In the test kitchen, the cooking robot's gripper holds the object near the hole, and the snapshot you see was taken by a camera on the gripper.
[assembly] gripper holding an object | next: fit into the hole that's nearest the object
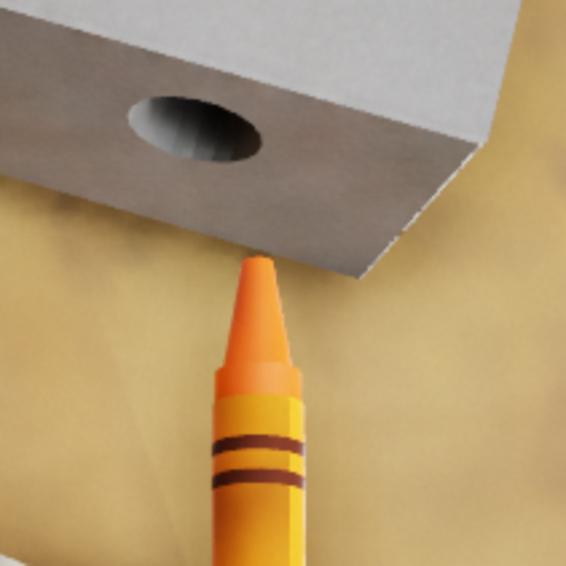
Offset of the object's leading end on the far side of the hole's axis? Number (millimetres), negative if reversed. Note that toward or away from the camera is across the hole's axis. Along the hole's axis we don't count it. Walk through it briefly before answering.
Leading end at (256, 258), hole at (194, 130)
Gap along the axis ≈ 11.5 mm
Pushed straight in, it lands at (287, 146)
Its miss has a component of 6.1 px nearer to the camera
Scale that way ≈ 4.7 px/mm
Offset = 6.1 / 4.7 = 1.3 mm
Final answer: -1.3
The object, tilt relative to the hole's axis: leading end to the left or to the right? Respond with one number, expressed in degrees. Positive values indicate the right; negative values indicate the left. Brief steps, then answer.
Leading end at (256, 258)
20 mm back along its center line: (257, 471)
If it were straight, that would be at (201, 461)
The difference has a component of 56.8 px to the right
At about 11.6 px/mm, that's 56.8 / 11.6 = 4.9 mm
Its back end leans asin(4.9 / 20) = 14° that way, so its leading end points to the left
Final answer: -14
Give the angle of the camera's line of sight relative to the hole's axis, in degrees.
64°
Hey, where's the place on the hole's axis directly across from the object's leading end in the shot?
(163, 240)
